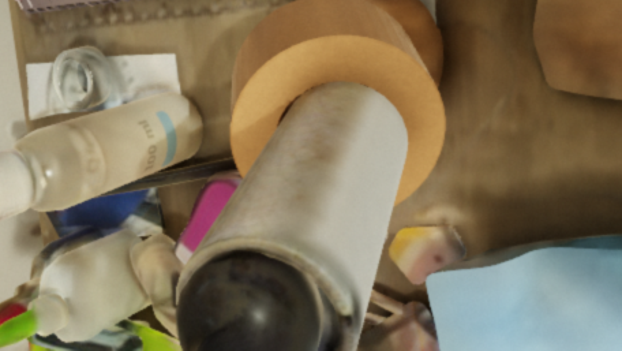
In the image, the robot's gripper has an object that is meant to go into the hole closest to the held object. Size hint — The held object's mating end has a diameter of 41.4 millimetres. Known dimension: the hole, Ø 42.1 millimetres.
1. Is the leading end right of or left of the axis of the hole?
Right
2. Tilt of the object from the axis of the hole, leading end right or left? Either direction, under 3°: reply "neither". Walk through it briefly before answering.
Leading end at [344, 138]
50 mm back along its center line: [314, 212]
If it were straight, that would be at [367, 229]
The difference has a component of 47.6 px left
At about 3.72 px/mm, that's 47.6 / 3.72 = 12.8 mm
Its tail end leans asin(12.8 / 50) = 15° that way, so its leading end points right
Answer: Right
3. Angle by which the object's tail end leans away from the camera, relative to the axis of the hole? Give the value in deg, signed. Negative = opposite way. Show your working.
Leading end at [344, 138]
50 mm back along its center line: [314, 212]
If it were straight, that would be at [367, 229]
The difference has a component of 22.8 px toward the camera
At about 3.03 px/mm, that's 22.8 / 3.03 = 7.5 mm
Its tail end leans asin(7.5 / 50) = 9° that way, so its leading end points away from the camera
Answer: -9
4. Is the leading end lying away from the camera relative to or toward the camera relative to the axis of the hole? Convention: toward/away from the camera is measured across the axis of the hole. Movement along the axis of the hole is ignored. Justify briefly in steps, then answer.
Leading end at [344, 138], hole at [337, 136]
Gap along the axis ≈ 7.9 mm
Pushed straight in, it lands at [341, 127]
Its miss has a component of 8.0 px toward the camera
Scale that way ≈ 2.54 px/mm
Offset = 8.0 / 2.54 = 3.1 mm
Answer: Toward
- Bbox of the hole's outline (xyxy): [275, 81, 398, 187]
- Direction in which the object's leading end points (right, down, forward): [0.30, -0.36, 0.88]
